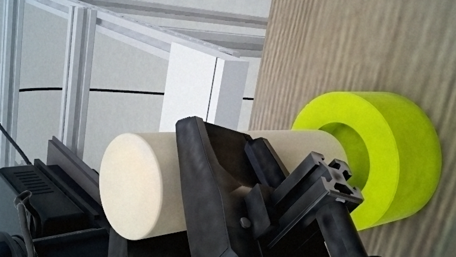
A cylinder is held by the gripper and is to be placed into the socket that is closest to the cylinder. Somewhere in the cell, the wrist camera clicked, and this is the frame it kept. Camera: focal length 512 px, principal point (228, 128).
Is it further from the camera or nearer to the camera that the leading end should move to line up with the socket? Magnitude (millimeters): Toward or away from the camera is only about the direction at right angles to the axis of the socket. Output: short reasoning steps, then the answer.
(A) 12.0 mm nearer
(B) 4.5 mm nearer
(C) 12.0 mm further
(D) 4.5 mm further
Leading end at (317, 166), socket at (336, 161)
Gap along the axis ≈ 6.8 mm
Pushed straight in, it lands at (328, 164)
Its miss has a component of 8.7 px further from the camera
Scale that way ≈ 1.95 px/mm
Offset = 8.7 / 1.95 = 4.5 mm
Final answer: B
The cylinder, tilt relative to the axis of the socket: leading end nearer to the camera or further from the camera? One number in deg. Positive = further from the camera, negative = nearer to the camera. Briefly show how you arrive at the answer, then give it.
If it were straight, the cylinder would be seen about 41° from end-on
It's seen about 35° from end-on
Its tail end leans 41 - 35 = 6° nearer to the camera, so its leading end points further from the camera
Final answer: 6
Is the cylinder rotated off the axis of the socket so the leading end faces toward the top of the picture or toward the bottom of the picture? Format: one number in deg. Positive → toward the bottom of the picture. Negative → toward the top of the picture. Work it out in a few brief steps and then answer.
Leading end at (317, 166)
50 mm back along its center line: (229, 175)
If it were straight, that would be at (218, 179)
The difference has a component of 2.5 px toward the top of the picture
At about 3.03 px/mm, that's 2.5 / 3.03 = 0.8 mm
Its tail end leans asin(0.8 / 50) = 1° that way, so its leading end points toward the bottom of the picture
Final answer: 1
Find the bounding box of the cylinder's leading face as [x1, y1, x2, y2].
[287, 129, 349, 203]
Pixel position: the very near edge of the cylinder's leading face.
(349, 162)
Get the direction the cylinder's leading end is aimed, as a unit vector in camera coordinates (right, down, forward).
[0.70, -0.01, 0.72]
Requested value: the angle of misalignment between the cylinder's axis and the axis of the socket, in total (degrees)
7
